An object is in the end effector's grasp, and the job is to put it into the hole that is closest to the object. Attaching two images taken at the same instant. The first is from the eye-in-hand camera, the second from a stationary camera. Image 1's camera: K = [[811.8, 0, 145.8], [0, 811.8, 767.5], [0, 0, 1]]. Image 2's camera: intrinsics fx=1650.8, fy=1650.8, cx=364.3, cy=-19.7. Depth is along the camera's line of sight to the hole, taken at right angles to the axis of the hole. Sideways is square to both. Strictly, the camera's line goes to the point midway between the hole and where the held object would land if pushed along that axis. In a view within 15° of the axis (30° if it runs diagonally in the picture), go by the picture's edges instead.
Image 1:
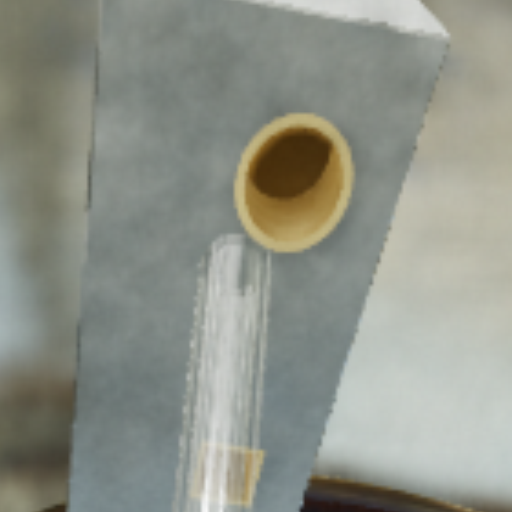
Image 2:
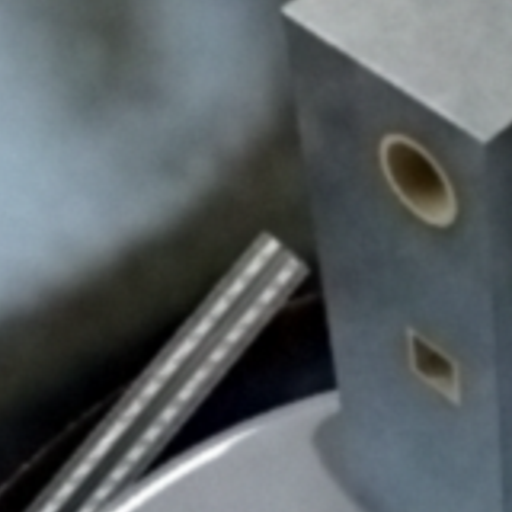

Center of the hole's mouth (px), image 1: (293, 186)
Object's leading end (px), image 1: (236, 265)
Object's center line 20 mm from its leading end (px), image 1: (222, 411)
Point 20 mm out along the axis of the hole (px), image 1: (302, 245)
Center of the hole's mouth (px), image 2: (417, 180)
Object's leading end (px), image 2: (287, 250)
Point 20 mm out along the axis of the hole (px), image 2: (304, 265)
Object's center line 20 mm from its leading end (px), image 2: (185, 371)
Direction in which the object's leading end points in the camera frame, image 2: [0.64, -0.73, 0.23]
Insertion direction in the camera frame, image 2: [0.72, -0.48, 0.50]
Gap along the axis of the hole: 18.0 mm
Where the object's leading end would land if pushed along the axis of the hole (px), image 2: (385, 176)
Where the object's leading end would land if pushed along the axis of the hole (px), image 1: (235, 211)

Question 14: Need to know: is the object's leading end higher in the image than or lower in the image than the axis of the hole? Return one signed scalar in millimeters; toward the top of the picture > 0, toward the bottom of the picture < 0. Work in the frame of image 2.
2.9

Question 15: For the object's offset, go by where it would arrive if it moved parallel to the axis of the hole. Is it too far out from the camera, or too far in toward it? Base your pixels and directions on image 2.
Too far out from the camera, 6.7 mm.

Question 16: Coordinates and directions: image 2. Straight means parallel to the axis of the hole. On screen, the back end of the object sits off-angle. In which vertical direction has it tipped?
Down

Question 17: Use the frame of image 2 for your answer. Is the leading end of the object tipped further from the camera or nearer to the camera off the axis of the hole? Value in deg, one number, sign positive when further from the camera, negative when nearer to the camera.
-17.6

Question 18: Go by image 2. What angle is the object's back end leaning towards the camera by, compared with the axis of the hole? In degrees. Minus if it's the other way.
-17.6

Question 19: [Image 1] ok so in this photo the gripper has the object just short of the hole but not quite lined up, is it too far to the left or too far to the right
too far to the left

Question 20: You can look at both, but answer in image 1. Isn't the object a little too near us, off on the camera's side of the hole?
No

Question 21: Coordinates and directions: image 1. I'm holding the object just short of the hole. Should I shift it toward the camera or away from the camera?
I should shift it toward the camera.
